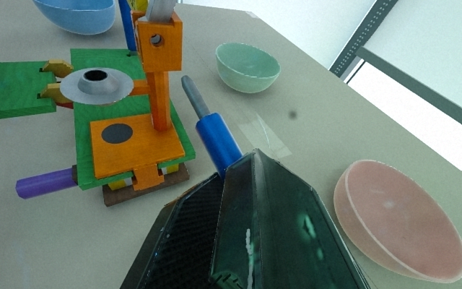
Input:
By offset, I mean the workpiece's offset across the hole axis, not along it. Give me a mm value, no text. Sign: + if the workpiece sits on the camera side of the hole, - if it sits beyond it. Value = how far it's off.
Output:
-2
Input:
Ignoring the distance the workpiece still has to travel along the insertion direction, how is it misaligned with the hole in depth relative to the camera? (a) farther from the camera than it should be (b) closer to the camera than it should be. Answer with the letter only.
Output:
a
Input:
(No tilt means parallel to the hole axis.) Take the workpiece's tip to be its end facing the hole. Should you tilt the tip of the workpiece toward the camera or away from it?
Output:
away
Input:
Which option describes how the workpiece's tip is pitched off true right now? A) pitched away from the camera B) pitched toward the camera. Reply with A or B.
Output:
B
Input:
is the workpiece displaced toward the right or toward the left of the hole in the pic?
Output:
toward the right
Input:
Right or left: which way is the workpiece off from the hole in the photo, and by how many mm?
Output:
Right, 4 mm
